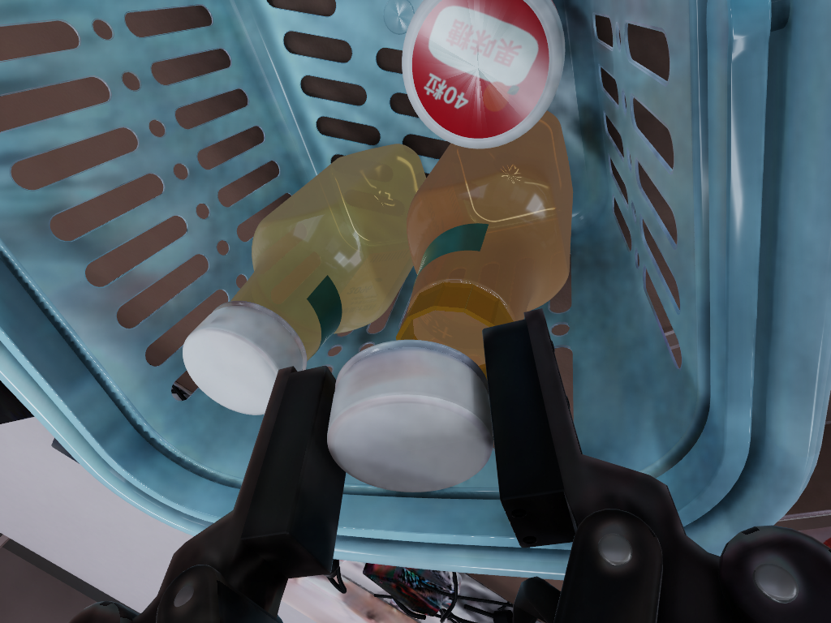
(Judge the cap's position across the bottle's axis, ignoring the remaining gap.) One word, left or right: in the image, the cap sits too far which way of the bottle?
left

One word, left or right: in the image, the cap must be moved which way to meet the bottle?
right

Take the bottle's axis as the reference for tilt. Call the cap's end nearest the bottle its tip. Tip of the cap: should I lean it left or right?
Right.

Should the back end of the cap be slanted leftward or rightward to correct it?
It should be slanted leftward.

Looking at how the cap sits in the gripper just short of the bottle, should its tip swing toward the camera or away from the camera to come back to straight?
Its tip should swing 2° away from the camera.

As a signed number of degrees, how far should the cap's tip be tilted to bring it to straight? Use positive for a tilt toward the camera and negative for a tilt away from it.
-2°

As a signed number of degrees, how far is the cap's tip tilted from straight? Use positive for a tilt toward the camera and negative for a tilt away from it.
+2°
